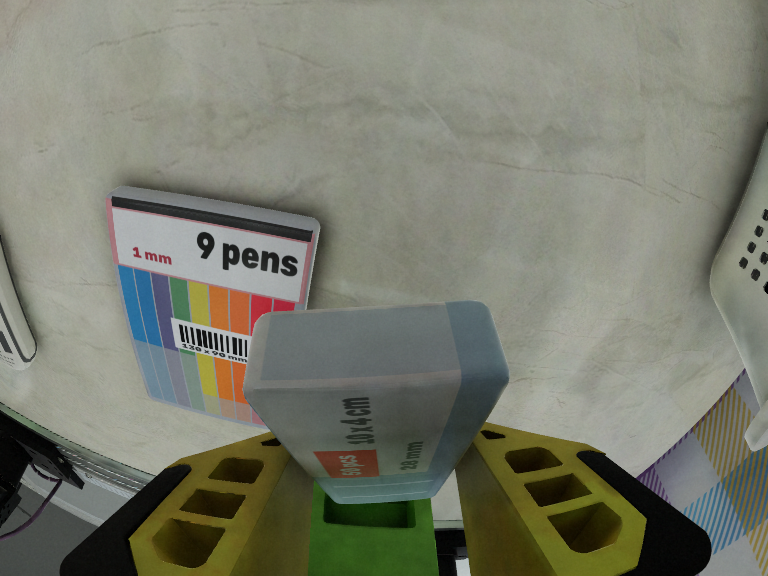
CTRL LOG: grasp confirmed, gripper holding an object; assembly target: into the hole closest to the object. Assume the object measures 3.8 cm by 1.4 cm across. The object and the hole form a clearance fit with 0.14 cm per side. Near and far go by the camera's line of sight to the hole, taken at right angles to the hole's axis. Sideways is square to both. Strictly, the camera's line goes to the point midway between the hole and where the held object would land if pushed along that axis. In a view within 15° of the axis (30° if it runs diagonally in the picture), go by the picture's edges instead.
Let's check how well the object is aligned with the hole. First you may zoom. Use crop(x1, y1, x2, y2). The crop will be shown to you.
crop(200, 186, 590, 576)
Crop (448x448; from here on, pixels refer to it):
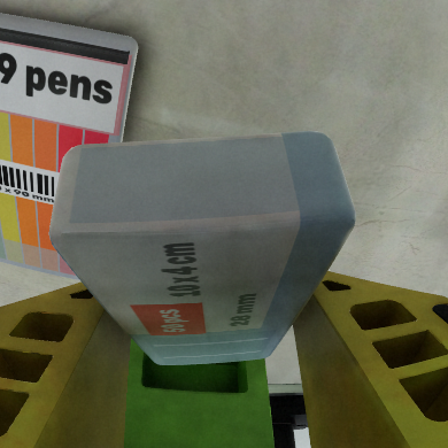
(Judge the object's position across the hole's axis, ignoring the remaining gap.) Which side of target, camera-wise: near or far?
Far.
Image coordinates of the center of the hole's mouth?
(195, 371)
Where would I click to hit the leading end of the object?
(211, 344)
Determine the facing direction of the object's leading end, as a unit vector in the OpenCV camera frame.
[0.02, 0.69, 0.73]
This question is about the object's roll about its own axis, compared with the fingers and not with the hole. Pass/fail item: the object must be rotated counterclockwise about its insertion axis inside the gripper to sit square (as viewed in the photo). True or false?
False
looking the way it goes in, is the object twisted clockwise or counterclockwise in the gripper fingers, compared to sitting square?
counterclockwise
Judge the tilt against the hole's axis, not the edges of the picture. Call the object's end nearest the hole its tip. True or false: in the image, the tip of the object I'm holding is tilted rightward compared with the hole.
True
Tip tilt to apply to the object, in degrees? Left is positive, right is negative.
+6°
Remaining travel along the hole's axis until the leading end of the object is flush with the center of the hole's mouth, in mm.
24.8 mm
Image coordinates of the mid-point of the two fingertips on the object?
(208, 290)
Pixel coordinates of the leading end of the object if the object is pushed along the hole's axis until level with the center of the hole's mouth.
(196, 368)
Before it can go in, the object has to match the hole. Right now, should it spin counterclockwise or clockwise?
clockwise
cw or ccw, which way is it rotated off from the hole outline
ccw
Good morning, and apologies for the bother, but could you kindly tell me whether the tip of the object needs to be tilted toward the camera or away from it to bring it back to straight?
Toward
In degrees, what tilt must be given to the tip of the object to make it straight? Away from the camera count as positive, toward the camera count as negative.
-19°
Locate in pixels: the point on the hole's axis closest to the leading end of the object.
(211, 347)
